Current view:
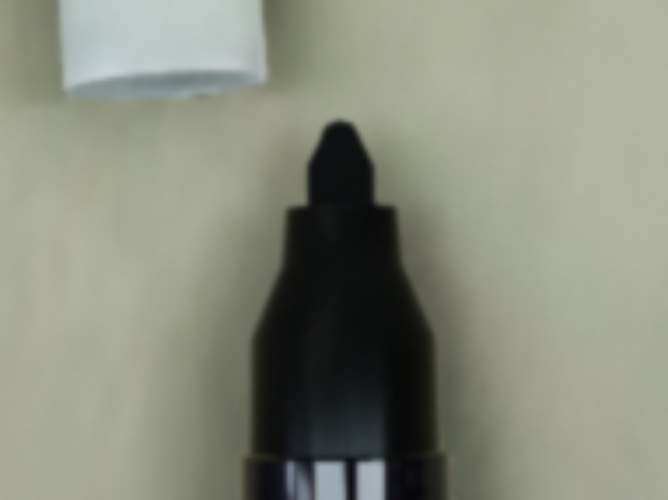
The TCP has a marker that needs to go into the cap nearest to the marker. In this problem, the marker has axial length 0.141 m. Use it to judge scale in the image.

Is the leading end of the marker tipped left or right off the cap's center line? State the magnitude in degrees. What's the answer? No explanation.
Right, 4 deg

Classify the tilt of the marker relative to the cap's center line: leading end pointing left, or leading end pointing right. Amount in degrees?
Right, 4 deg

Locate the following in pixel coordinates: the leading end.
[339, 119]

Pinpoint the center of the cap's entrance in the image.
[166, 85]

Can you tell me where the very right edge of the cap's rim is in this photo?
[264, 78]

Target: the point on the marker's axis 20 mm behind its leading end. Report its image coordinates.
[344, 405]

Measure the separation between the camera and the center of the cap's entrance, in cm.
12.4 cm

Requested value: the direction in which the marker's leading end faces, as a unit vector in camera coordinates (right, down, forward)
[-0.02, -0.98, 0.19]

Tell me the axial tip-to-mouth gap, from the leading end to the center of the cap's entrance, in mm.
3.2 mm

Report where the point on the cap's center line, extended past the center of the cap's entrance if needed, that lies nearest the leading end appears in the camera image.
[168, 130]

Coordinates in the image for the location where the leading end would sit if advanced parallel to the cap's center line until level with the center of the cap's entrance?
[336, 74]
